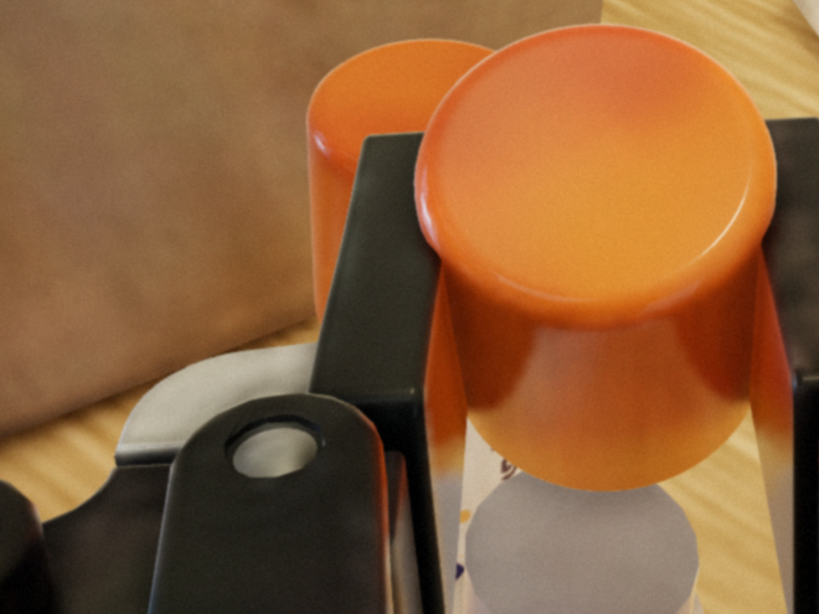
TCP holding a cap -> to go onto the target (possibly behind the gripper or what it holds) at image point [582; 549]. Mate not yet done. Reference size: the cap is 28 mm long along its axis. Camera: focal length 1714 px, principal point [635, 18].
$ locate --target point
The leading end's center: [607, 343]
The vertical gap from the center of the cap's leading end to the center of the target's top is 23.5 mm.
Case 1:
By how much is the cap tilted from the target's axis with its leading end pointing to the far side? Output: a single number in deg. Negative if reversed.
18
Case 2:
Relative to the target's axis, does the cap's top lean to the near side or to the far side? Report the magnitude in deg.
near side, 18 degrees
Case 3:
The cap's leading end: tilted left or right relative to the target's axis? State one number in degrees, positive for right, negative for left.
4
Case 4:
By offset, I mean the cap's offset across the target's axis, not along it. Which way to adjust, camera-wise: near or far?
Near.
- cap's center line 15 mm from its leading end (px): [602, 250]
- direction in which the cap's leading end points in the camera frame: [0.01, 0.63, 0.78]
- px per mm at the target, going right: 11.1
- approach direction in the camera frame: [-0.07, 0.83, 0.55]
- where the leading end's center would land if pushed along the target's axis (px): [592, 530]
